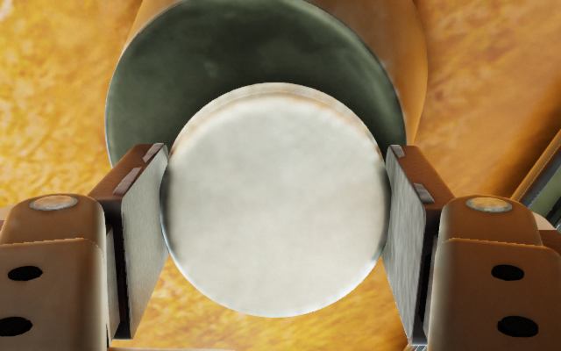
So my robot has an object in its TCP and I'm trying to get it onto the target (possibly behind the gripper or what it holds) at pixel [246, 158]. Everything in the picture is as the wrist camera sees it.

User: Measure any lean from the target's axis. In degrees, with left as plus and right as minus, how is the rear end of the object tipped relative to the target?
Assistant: -4.0°
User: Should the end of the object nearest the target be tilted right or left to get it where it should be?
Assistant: right
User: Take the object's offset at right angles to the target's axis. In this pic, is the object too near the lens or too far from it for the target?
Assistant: Too near
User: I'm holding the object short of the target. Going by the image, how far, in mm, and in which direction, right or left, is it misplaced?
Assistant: 7.9 mm, right
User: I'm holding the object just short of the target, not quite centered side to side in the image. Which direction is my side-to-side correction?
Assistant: Leftward.
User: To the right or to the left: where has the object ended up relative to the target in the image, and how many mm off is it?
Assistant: To the right, 7.9 mm
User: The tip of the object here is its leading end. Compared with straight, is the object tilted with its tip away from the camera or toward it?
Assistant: It's tilted with its tip away from the camera.
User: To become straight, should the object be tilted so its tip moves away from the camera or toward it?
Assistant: It should be tilted so its tip moves toward the camera.
